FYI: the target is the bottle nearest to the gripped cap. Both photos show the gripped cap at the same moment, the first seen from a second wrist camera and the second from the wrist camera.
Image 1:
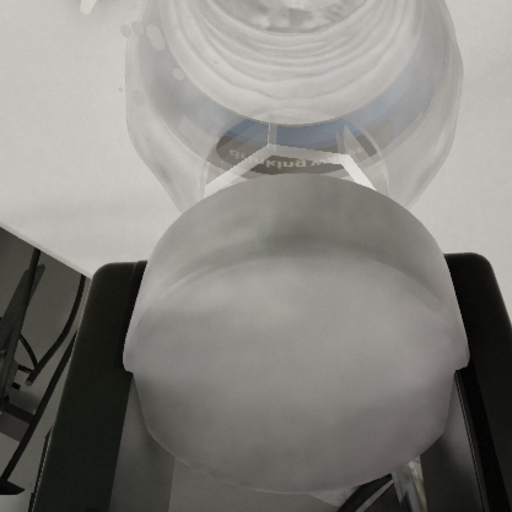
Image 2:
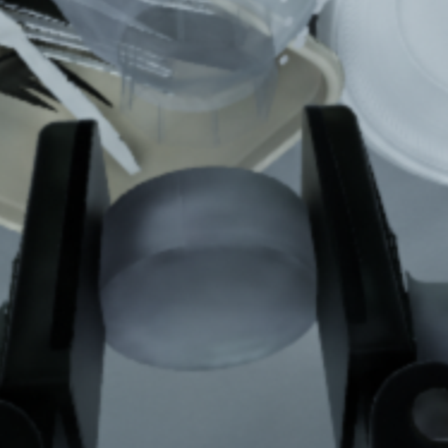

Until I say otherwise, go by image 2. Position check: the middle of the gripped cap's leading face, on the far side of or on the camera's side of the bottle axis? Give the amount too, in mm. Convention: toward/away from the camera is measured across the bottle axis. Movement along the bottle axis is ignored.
Far side, 5.3 mm
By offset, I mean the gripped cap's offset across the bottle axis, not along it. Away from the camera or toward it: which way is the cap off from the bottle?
away
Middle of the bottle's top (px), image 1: (295, 231)
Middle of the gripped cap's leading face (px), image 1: (296, 304)
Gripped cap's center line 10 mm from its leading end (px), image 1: (296, 376)
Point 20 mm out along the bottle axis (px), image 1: (295, 339)
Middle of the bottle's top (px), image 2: (198, 96)
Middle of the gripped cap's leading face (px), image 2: (205, 234)
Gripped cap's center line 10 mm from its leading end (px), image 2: (209, 299)
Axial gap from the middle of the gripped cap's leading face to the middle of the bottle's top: 20.9 mm
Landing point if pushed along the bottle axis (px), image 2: (197, 120)
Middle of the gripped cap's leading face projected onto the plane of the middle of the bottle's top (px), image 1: (296, 193)
